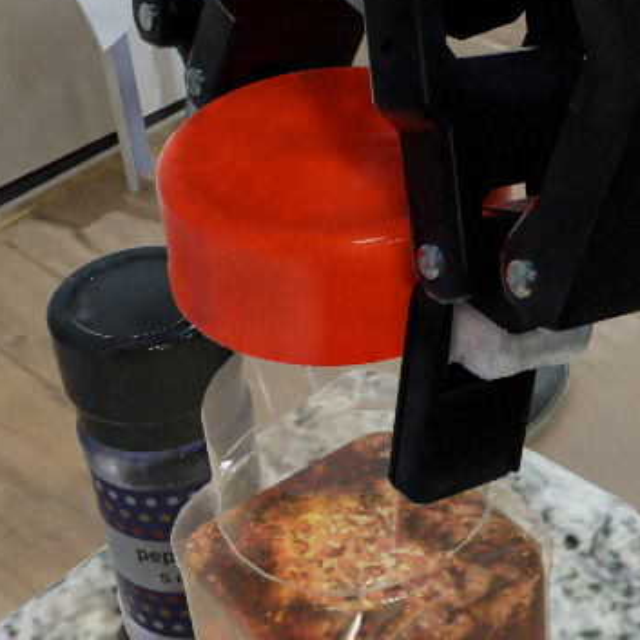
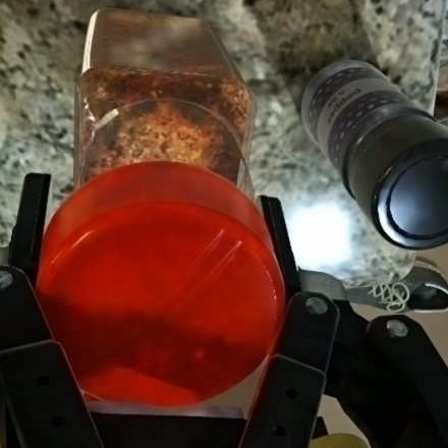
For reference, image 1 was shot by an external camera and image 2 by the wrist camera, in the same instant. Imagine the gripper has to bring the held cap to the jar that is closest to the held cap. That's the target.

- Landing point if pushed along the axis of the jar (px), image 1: (360, 405)
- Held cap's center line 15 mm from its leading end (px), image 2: (161, 301)
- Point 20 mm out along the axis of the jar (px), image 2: (172, 243)

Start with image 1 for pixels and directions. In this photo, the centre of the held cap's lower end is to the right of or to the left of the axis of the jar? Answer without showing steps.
Right

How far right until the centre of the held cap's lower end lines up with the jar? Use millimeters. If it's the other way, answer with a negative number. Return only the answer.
-2.8

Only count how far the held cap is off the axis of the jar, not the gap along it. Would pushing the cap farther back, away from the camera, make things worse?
No

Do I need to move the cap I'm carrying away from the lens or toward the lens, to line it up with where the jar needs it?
I need to move it away from the lens.
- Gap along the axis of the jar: 31.7 mm
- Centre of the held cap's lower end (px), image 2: (158, 267)
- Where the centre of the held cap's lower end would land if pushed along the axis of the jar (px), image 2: (154, 212)
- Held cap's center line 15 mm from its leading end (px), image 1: (337, 181)

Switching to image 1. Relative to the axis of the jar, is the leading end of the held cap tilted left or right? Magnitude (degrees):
1 deg left
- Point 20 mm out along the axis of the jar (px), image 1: (333, 307)
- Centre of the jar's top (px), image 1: (344, 395)
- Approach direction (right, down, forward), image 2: [-0.13, -0.51, 0.85]
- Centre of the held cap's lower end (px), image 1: (344, 259)
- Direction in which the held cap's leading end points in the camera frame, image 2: [-0.13, -0.53, 0.84]
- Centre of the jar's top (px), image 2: (168, 210)

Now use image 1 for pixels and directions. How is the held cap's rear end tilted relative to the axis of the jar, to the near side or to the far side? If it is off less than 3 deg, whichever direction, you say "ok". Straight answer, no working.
ok

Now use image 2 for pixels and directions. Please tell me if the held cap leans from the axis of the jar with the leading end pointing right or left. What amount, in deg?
0 deg
